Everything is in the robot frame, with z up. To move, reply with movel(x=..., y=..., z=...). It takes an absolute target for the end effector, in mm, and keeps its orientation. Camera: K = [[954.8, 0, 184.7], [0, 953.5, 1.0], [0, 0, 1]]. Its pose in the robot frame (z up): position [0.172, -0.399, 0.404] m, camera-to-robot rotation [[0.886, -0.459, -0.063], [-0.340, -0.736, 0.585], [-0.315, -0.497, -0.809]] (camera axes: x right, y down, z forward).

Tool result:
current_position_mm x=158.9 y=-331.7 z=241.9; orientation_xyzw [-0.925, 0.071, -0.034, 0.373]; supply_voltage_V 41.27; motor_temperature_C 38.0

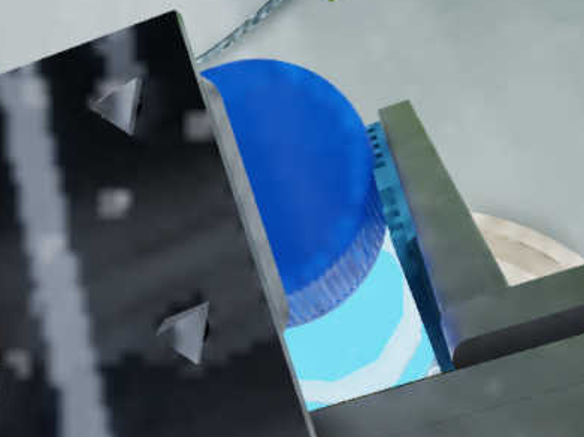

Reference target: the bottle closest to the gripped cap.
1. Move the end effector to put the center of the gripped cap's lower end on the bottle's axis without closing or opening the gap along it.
movel(x=158.6, y=-340.5, z=241.9)

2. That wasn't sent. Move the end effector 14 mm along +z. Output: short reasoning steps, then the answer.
Now at x=158.9 y=-331.7 z=241.9
Move by x=0.0 y=0.0 z=14.0
x: 158.9 + 0.0 = 158.9
y: -331.7 + 0.0 = -331.7
z: 241.9 + 14.0 = 255.9
Answer: movel(x=158.9, y=-331.7, z=255.9)

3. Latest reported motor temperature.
38.0 C
